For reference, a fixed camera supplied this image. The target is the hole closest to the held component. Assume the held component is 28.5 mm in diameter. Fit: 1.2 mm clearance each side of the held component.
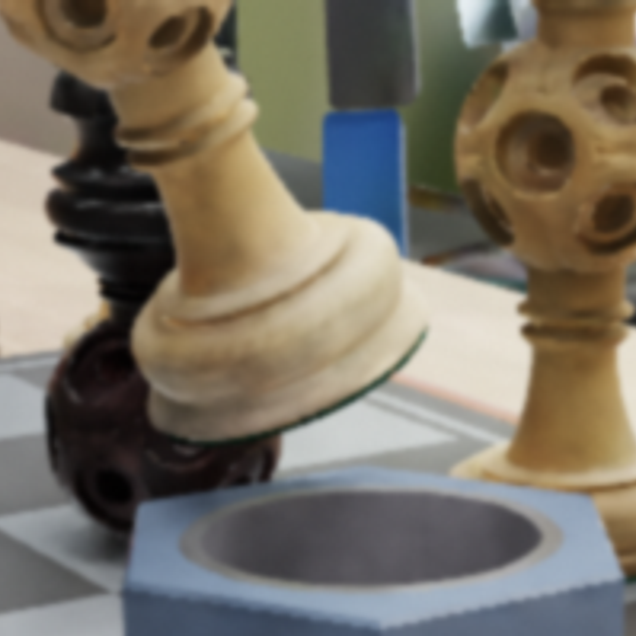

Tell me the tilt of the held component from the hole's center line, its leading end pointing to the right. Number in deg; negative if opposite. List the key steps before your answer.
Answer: Leading end at (292, 366)
30 mm back along its center line: (170, 83)
If it were straight, that would be at (285, 48)
The difference has a component of 113.8 px to the left
At about 11.03 px/mm, that's 113.8 / 11.03 = 10.3 mm
Its top leans asin(10.3 / 30) = 20° that way, so its leading end points to the right
Final answer: 20
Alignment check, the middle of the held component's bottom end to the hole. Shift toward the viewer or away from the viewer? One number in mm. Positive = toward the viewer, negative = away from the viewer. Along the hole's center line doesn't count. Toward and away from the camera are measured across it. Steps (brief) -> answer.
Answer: Leading end at (292, 366), hole at (370, 535)
Gap along the axis ≈ 12.2 mm
Pushed straight in, it lands at (295, 489)
Its miss has a component of 47.0 px away from the viewer
Scale that way ≈ 2.93 px/mm
Offset = 47.0 / 2.93 = 16.0 mm
Final answer: 16.0
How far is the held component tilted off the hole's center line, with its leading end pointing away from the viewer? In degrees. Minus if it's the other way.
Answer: 12
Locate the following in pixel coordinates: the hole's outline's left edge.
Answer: (198, 538)
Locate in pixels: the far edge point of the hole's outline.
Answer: (367, 489)
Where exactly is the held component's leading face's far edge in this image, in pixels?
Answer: (283, 309)
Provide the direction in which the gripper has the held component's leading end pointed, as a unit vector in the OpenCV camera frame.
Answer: [0.32, 0.81, 0.49]
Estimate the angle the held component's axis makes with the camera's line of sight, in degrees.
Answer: 67
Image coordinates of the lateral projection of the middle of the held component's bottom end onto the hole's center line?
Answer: (369, 405)
